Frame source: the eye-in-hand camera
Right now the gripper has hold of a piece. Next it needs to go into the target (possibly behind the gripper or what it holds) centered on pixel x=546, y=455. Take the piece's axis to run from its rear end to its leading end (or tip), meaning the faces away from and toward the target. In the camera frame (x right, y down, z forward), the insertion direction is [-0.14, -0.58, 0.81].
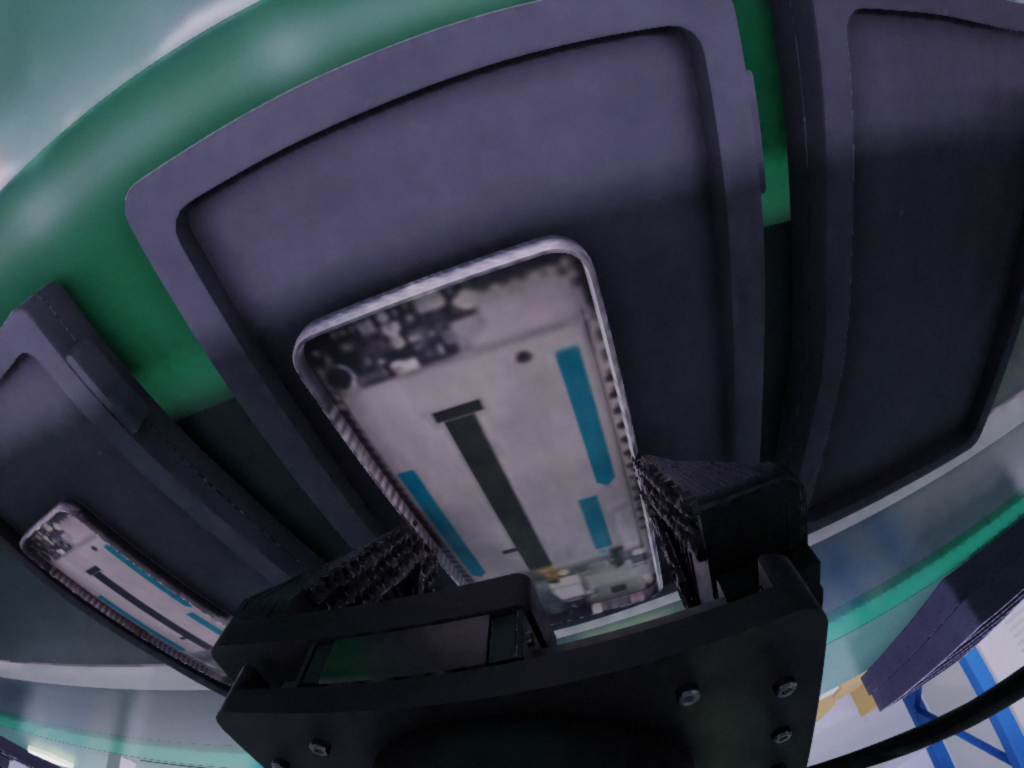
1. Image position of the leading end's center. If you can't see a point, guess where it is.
(526, 496)

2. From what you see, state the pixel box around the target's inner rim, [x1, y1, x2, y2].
[158, 20, 729, 642]

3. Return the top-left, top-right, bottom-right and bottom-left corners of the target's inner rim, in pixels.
(158, 211), (703, 20), (729, 561), (467, 642)

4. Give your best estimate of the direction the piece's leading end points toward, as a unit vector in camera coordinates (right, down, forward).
[-0.08, -0.60, 0.80]

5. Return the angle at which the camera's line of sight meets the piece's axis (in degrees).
50

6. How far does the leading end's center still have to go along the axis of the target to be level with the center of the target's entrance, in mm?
6.2 mm

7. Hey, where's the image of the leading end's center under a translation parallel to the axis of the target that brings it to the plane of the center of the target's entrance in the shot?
(523, 483)

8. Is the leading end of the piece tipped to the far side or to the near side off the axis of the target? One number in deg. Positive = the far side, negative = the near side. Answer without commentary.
-1

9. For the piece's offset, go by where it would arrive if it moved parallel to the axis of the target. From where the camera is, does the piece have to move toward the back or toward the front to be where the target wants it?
front

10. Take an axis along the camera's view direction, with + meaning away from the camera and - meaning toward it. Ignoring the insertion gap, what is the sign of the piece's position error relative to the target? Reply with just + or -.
+

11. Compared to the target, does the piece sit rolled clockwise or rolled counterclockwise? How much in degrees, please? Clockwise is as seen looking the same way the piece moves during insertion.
2° counterclockwise

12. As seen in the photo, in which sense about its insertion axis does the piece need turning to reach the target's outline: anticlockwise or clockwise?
clockwise

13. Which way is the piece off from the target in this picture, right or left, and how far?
Left, 9.5 mm

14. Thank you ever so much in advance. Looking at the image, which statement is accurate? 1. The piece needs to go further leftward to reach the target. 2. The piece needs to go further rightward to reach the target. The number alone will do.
2

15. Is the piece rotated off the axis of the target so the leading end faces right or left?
Right
